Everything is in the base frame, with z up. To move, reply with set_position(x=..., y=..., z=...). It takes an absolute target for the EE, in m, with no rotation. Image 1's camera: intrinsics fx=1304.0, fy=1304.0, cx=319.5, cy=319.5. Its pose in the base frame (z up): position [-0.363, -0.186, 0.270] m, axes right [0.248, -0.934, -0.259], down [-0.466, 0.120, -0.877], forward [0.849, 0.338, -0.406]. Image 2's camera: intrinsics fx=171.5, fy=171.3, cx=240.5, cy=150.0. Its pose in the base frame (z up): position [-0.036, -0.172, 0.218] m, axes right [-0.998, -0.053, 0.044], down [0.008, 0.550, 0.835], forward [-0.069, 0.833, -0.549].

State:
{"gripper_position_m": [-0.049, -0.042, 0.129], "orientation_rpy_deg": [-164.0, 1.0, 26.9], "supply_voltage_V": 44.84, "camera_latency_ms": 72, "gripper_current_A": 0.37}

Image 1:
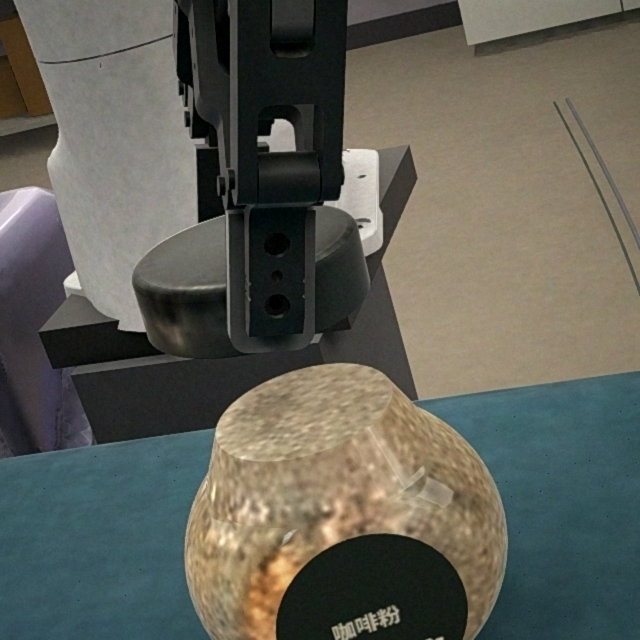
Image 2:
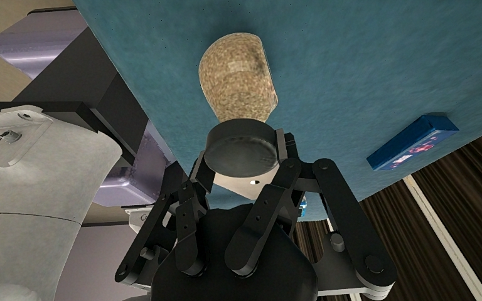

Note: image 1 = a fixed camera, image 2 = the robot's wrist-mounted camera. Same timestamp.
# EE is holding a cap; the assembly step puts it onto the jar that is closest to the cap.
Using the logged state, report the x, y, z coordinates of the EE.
[-0.049, -0.042, 0.129]
